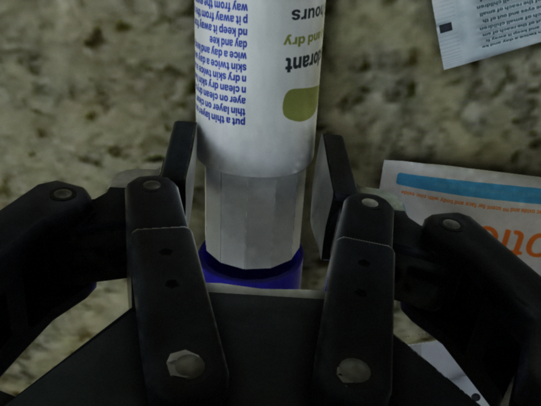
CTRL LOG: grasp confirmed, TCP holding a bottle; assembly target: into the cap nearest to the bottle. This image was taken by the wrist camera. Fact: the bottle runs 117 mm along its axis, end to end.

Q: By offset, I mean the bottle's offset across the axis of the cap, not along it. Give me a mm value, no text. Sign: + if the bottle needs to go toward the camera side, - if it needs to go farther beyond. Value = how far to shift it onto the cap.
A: -2

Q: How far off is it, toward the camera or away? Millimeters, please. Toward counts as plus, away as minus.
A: +2 mm

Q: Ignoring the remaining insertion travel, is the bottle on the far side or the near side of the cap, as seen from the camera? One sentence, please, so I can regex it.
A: It is on the near side.
